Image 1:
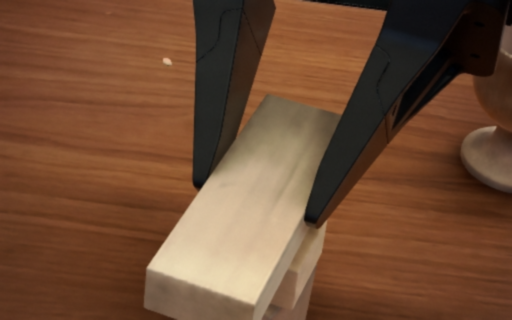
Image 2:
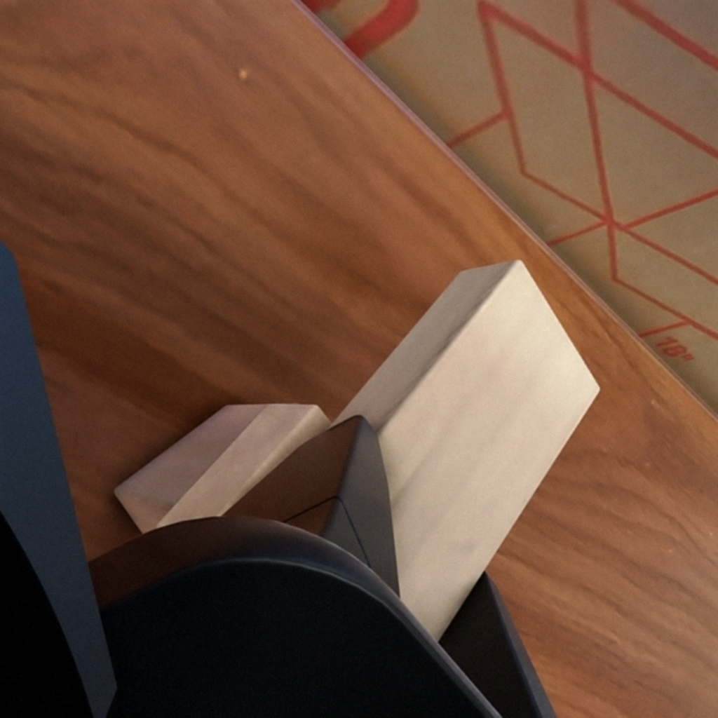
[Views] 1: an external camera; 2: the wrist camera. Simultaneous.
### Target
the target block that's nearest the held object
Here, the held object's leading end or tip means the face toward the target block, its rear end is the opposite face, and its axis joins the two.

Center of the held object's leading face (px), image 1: [255, 224]
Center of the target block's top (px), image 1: [267, 227]
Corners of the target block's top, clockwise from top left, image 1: [238, 184], [330, 214], [298, 273], [200, 240]
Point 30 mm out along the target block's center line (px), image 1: [279, 143]
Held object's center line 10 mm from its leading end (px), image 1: [259, 197]
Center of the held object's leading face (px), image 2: [357, 520]
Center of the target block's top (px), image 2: [315, 533]
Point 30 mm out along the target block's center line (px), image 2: [444, 566]
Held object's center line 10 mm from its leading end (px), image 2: [397, 528]
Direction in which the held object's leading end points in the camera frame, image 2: [-0.59, 0.04, 0.81]
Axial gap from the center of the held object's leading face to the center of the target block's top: 4.0 mm
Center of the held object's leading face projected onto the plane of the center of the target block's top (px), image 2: [342, 517]
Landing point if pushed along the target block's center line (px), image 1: [254, 235]

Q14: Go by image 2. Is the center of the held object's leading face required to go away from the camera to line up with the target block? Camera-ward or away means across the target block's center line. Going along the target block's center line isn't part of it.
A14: No

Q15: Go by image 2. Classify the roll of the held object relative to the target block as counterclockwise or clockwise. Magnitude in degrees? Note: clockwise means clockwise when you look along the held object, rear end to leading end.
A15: Counterclockwise, 1°
